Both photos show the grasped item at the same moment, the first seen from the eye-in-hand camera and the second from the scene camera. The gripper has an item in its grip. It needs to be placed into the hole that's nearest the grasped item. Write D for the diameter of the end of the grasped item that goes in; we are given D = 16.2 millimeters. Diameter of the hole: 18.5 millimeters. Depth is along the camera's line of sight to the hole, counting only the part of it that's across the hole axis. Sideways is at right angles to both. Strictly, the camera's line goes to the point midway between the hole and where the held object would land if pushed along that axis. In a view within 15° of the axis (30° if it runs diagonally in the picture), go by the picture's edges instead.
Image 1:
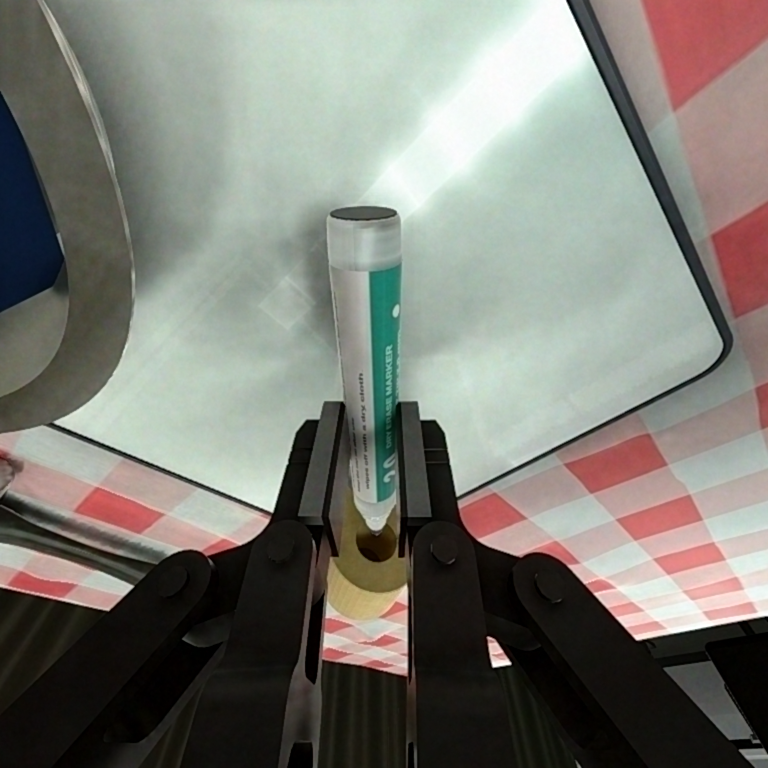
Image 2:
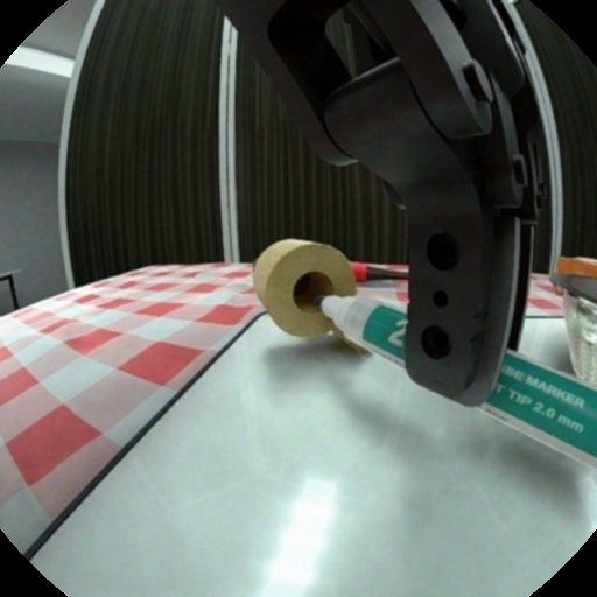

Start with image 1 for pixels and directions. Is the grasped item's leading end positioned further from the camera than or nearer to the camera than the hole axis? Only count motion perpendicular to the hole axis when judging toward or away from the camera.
Further

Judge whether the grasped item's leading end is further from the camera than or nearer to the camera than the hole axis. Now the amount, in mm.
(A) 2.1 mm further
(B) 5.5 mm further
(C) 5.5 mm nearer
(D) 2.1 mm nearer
A

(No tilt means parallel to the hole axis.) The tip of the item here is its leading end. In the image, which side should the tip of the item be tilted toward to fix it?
Left

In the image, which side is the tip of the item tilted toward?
Right
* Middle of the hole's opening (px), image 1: [376, 540]
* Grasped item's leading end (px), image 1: [376, 533]
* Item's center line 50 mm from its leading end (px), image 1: [373, 458]
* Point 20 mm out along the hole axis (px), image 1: [387, 516]
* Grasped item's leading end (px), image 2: [314, 298]
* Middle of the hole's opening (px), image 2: [313, 292]
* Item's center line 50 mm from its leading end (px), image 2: [415, 343]
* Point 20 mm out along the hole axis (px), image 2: [334, 306]
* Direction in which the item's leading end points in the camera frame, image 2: [-0.53, -0.26, 0.81]
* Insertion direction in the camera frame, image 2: [-0.31, -0.25, 0.92]
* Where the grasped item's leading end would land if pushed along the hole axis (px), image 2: [314, 298]
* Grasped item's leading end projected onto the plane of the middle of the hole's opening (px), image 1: [376, 534]

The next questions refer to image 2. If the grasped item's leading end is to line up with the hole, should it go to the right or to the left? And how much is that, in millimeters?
Left, 0.3 mm
